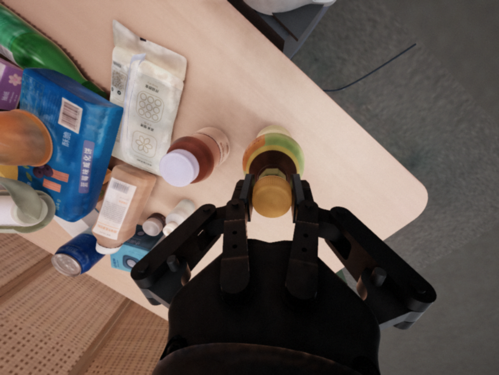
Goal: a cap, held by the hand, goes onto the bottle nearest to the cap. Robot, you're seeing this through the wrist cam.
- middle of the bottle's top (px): (272, 186)
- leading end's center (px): (272, 191)
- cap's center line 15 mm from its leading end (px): (271, 201)
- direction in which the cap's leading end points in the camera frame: [0.12, -0.50, 0.86]
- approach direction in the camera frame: [0.12, -0.40, 0.91]
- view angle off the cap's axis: 31°
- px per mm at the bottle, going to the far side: 1.0
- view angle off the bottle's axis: 23°
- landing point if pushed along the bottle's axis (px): (272, 186)
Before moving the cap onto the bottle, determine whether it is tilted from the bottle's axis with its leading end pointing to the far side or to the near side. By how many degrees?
near side, 6°
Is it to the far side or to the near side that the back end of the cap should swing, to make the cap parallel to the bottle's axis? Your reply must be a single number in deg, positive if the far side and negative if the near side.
-6
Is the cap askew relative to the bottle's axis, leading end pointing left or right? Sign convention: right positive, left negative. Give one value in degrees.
0
